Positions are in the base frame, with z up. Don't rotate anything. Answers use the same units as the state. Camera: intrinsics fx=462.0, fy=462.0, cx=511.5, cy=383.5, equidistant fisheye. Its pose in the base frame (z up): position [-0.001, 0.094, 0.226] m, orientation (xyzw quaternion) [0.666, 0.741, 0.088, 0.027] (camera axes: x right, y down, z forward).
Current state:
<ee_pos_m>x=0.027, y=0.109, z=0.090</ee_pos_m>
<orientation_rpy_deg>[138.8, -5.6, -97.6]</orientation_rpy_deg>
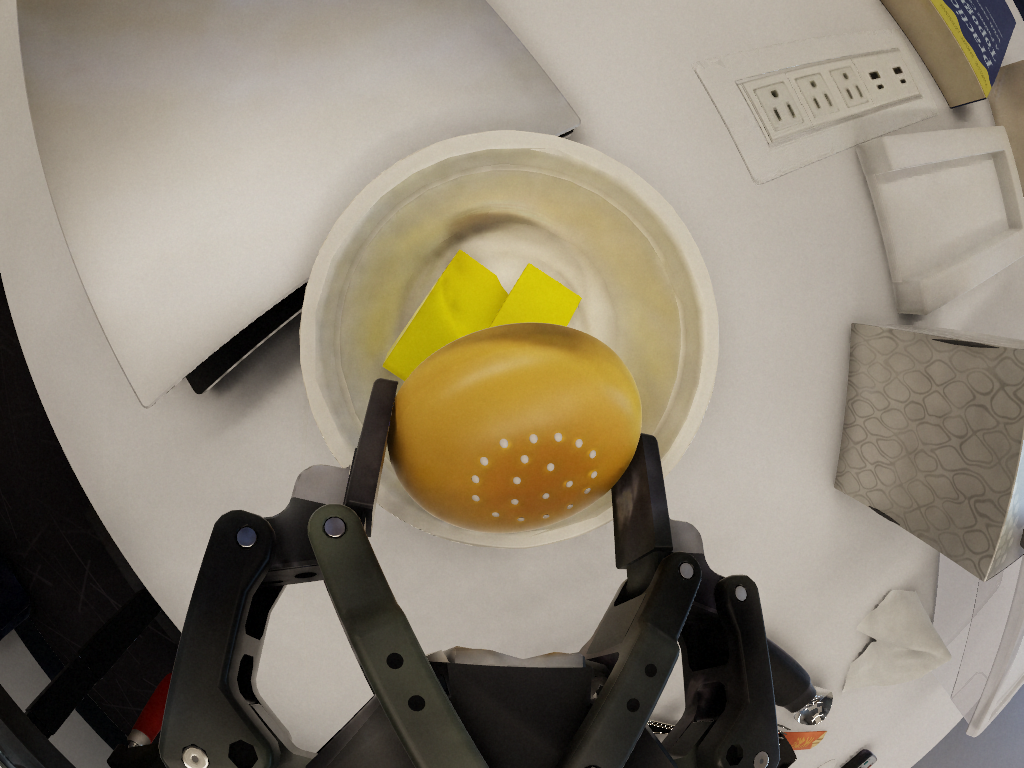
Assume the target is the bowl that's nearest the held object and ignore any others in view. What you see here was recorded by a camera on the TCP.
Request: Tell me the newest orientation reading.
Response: [138.8, -5.6, -97.6]
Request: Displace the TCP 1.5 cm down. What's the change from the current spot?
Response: x=0.000, y=0.000, z=-0.015
